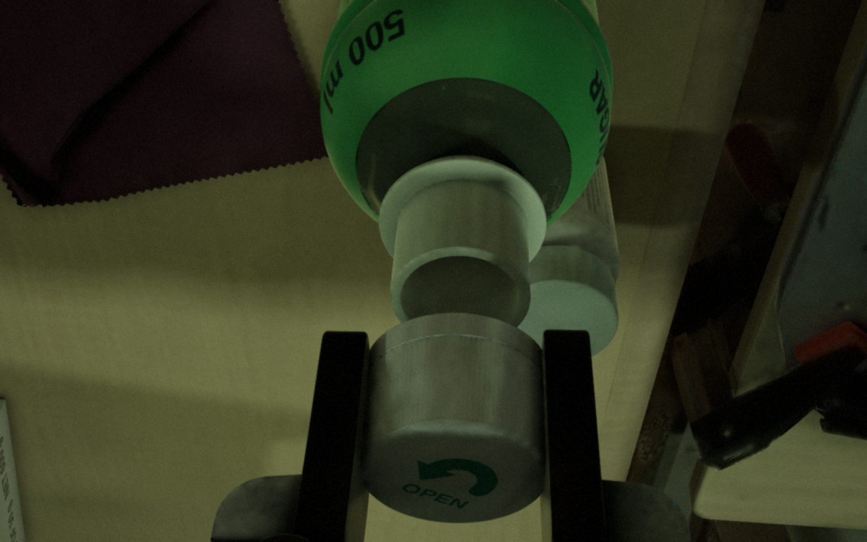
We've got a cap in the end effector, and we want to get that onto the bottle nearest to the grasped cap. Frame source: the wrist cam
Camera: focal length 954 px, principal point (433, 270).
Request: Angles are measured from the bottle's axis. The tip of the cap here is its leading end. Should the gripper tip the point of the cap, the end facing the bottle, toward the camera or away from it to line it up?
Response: Away from it

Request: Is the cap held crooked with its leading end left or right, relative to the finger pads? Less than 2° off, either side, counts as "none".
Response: none

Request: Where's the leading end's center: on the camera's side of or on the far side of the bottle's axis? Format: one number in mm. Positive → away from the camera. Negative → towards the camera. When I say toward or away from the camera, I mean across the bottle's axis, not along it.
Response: 1.7

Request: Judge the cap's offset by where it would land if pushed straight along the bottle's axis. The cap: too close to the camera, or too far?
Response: Too far

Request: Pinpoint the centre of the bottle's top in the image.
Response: (459, 300)

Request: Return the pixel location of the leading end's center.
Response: (456, 370)

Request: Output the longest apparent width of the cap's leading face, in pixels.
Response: 182 px

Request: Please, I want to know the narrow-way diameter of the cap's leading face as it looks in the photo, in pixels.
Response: 109 px

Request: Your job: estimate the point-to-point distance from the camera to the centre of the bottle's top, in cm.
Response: 17.1 cm

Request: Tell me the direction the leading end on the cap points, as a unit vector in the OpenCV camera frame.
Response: [0.04, -0.73, 0.68]

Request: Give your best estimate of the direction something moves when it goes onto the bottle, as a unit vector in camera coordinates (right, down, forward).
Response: [0.04, -0.68, 0.73]

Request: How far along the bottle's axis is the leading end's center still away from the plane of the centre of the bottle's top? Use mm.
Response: 15.0 mm

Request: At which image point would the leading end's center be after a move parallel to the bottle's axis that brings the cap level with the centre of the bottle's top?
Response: (458, 307)

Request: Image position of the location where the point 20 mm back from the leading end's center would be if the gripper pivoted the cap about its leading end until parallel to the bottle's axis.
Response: (453, 469)

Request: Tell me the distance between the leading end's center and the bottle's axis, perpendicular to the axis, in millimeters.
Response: 1.7 mm
